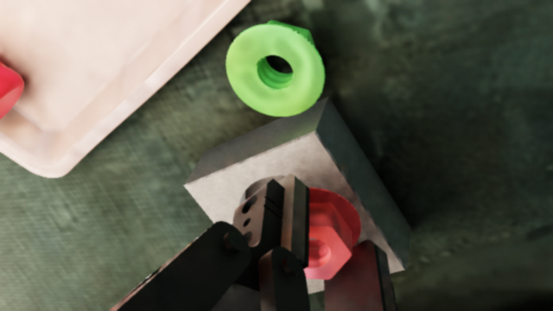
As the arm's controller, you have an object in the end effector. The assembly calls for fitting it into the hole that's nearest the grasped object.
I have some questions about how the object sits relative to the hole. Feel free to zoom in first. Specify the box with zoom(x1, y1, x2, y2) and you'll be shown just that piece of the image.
zoom(200, 50, 460, 310)
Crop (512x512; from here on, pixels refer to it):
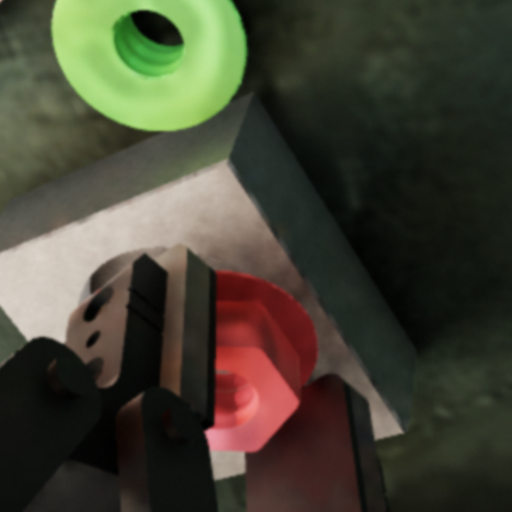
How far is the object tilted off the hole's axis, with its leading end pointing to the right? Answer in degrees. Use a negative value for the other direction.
-10
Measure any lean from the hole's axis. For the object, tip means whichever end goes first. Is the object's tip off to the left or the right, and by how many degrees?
The left, 10°
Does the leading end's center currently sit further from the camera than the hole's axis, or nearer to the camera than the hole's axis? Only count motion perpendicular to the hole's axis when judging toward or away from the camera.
nearer
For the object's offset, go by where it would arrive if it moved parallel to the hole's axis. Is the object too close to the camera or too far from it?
Too close
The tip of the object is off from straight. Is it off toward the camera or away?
away
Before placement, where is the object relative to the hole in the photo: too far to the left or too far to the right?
It's too far to the right.
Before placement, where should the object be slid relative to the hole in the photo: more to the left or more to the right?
It should be slid more to the left.
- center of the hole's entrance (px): (179, 334)
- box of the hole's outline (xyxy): [78, 247, 286, 412]
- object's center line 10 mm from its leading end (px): (217, 386)
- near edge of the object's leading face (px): (245, 271)
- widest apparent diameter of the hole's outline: 215 px
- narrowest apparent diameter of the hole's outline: 157 px
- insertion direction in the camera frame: [0.25, -0.56, 0.79]
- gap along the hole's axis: 9 mm
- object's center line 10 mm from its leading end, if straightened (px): (207, 385)
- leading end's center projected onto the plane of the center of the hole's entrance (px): (230, 310)
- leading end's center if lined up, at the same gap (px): (167, 369)
